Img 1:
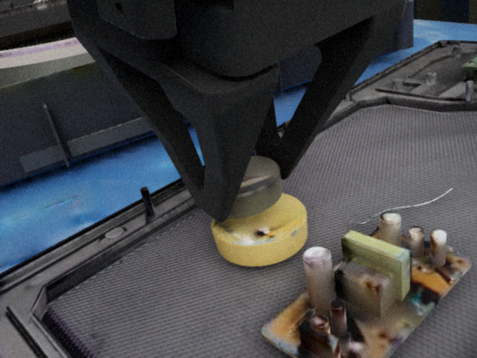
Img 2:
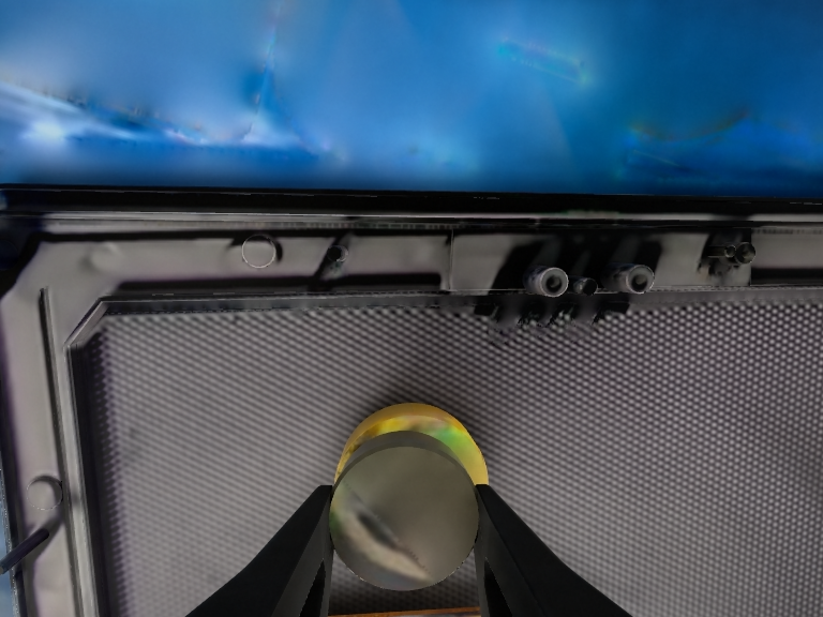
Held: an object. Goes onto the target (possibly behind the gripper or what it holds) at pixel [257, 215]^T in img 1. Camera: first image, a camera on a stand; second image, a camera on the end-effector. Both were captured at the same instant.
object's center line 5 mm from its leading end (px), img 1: (241, 186)
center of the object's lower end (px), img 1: (243, 196)
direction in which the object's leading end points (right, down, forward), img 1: [0.22, 0.86, 0.45]

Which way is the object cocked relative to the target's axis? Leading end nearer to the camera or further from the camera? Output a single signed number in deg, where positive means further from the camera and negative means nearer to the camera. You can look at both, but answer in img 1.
-0.9
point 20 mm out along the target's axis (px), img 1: (250, 172)
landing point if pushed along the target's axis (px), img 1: (247, 216)
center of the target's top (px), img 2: (412, 489)

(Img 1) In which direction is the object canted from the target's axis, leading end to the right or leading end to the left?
right
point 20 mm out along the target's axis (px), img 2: (418, 537)
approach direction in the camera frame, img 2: [-0.06, -0.12, 0.99]
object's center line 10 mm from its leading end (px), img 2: (404, 519)

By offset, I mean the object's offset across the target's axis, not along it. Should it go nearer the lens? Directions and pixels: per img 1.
Yes

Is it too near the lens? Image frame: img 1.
No
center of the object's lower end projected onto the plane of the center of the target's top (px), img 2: (401, 476)
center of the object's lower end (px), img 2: (403, 496)
